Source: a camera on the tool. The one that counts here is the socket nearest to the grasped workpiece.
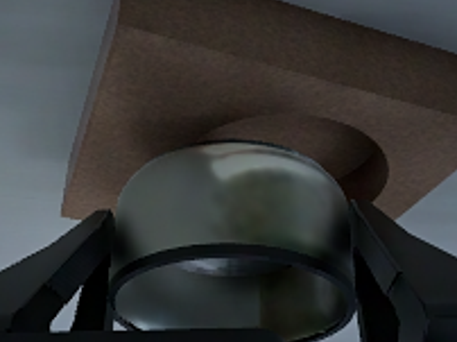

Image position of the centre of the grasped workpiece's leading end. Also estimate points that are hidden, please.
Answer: [231, 199]
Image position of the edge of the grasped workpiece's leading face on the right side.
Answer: [335, 198]
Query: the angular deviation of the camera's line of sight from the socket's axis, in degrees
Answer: 57
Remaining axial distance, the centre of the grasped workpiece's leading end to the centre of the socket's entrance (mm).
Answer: 15.1 mm
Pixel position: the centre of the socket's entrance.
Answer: [279, 181]
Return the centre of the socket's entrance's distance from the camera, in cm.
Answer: 22.7 cm
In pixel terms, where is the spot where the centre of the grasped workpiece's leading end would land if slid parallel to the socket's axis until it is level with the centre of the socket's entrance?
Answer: [232, 159]
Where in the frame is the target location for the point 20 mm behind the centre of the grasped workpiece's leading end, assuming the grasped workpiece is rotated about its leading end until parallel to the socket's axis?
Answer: [231, 256]
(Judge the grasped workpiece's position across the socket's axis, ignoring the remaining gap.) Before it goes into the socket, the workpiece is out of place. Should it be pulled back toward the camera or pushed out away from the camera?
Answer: Pushed out
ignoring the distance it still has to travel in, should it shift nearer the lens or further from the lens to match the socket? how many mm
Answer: further from the lens, 13.5 mm
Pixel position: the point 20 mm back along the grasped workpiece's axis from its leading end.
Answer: [230, 255]
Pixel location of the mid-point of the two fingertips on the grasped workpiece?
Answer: [231, 222]
